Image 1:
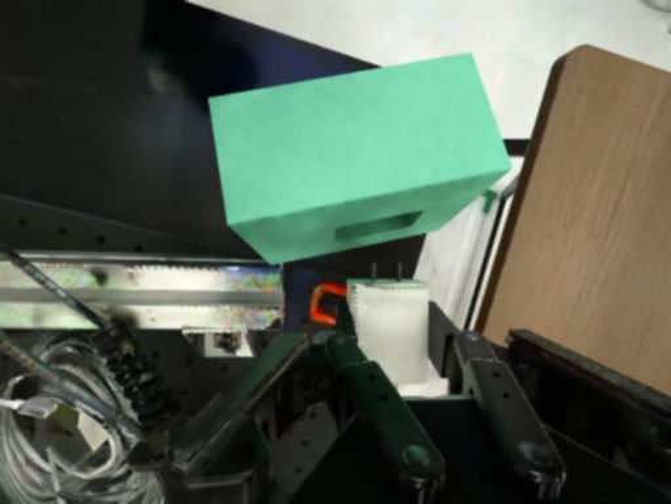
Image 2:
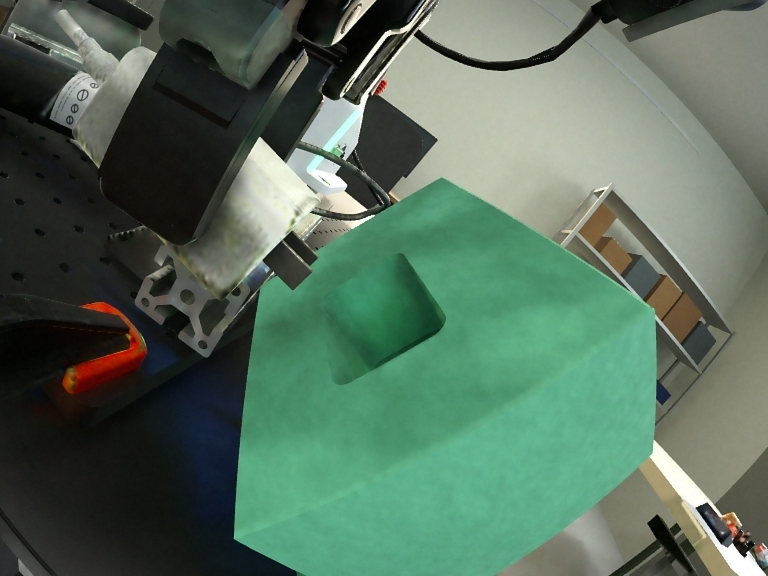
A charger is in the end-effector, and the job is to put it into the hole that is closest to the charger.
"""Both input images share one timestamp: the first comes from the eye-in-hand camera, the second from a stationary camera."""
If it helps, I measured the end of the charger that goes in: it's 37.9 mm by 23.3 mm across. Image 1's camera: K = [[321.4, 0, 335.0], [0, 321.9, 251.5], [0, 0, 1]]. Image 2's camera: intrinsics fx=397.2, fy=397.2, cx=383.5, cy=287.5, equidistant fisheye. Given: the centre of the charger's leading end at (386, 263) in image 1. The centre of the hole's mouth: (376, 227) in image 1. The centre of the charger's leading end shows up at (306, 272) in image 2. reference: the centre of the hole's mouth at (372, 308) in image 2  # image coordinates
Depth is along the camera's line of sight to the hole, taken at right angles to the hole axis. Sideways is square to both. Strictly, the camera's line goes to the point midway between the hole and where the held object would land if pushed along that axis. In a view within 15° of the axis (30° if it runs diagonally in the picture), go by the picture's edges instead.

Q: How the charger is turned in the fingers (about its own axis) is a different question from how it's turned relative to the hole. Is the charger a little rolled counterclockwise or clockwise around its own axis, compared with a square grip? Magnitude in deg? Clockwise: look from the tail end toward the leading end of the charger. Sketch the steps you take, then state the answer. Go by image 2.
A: Across its leading end, its midline runs from (297, 281) to (316, 263)
Square in the fingers, that would run from (297, 281) to (316, 263)
So it's rolled about 0°
So: 0 deg

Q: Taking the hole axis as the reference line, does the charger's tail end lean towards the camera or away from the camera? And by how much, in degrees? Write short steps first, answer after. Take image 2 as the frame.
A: If it were straight, the charger would be seen about 70° from end-on
It's seen about 84° from end-on
Its tail end leans 84 - 70 = 14° away from the camera, so its leading end points towards the camera
So: away, 14 deg

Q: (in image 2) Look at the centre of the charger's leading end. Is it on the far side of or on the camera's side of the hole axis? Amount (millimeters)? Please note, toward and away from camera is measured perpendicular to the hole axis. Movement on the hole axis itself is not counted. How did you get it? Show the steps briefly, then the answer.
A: Image 2: leading end at (306, 272), hole at (372, 308)
Image 1: leading end at (386, 263), hole at (376, 227)
Let g be the gap along the axis, d the offset away from image 2's camera, and s the offset to the right in image 2
s ≈ -7.6 mm
In image 2 it looks 14.5 mm out along the axis: 0.87 g + 0.5 d + 0.02 s = 14.5
In image 1 it looks 0.3 mm across the axis (right is positive): -1.0 d + 0.04 s = 0.3
Solving: g = 17.2 mm, d = -0.6 mm
So: camera's side, 0.6 mm

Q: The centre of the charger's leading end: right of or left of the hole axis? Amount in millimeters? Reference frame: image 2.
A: left, 7.6 mm

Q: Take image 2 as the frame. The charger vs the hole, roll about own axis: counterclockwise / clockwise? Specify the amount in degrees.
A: clockwise, 1 deg
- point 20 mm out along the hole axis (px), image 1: (386, 266)
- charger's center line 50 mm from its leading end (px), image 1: (385, 363)
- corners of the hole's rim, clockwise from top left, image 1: (335, 227), (426, 209), (411, 226), (334, 242)
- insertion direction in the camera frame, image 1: [-0.21, -0.96, 0.20]
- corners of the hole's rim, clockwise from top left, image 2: (319, 297), (400, 249), (451, 324), (332, 392)
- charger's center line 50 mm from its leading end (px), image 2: (158, 117)
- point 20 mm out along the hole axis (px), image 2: (328, 242)
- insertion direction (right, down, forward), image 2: [0.47, 0.74, 0.48]
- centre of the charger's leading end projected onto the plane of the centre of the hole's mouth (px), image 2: (347, 327)
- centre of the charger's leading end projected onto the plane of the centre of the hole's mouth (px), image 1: (378, 230)

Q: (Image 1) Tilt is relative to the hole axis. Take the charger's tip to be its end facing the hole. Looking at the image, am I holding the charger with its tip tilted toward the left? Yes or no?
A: No

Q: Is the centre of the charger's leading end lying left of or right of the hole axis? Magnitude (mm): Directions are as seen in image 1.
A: right, 0.3 mm
